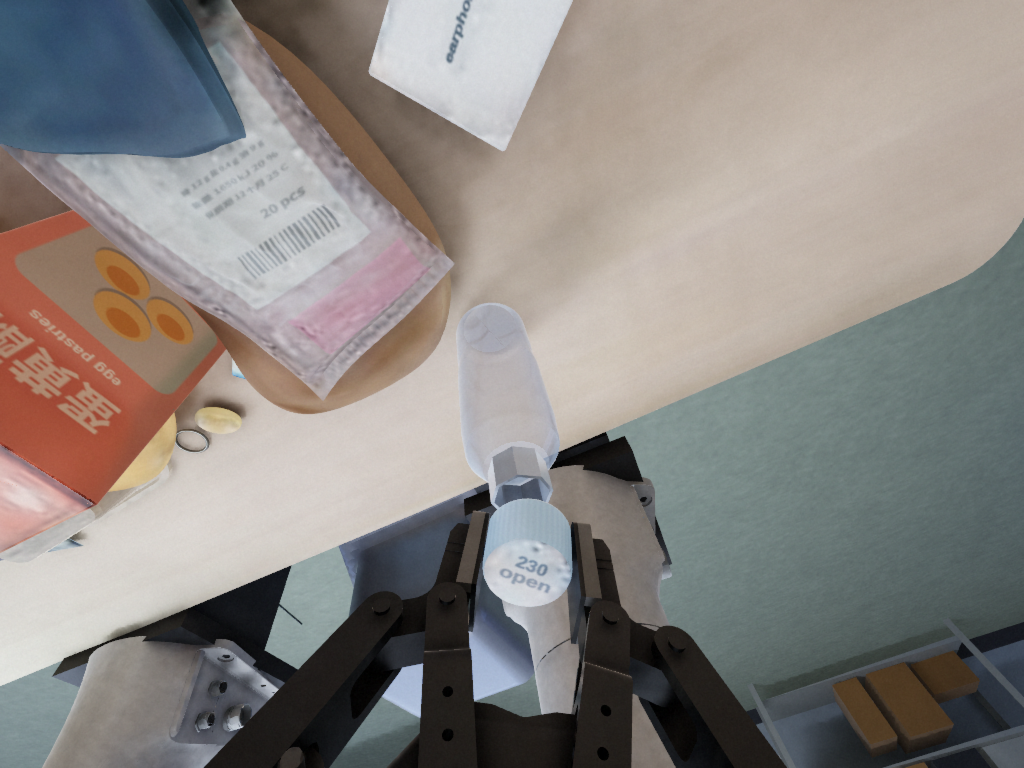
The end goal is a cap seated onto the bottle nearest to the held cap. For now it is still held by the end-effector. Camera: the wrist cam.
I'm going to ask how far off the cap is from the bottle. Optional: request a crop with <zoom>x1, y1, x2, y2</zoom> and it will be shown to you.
<zoom>410, 390, 610, 590</zoom>
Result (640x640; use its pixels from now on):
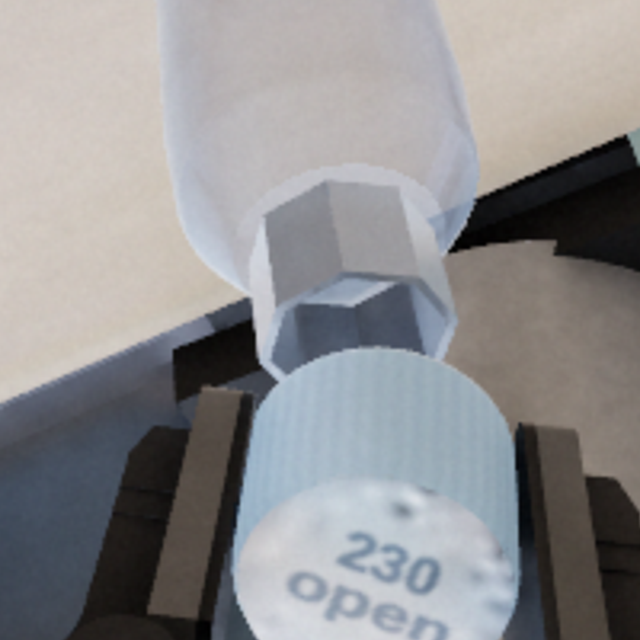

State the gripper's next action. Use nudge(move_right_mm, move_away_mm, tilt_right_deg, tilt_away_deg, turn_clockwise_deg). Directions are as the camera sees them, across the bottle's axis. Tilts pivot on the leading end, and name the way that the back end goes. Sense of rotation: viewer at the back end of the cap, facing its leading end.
nudge(0.1, 3.4, 9, 14, 0)

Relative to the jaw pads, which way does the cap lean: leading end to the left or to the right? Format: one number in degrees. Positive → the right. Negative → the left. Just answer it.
0

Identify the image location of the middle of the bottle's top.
(358, 341)

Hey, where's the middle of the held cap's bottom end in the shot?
(380, 455)

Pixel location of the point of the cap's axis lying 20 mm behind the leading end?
(374, 574)

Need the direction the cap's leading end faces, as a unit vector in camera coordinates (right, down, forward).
[0.07, -0.36, 0.93]

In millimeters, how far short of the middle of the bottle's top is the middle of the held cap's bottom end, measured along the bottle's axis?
22 mm

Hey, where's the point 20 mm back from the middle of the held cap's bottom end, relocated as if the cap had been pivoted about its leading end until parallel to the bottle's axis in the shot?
(408, 599)

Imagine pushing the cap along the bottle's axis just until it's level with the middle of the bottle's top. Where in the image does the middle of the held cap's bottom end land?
(355, 325)
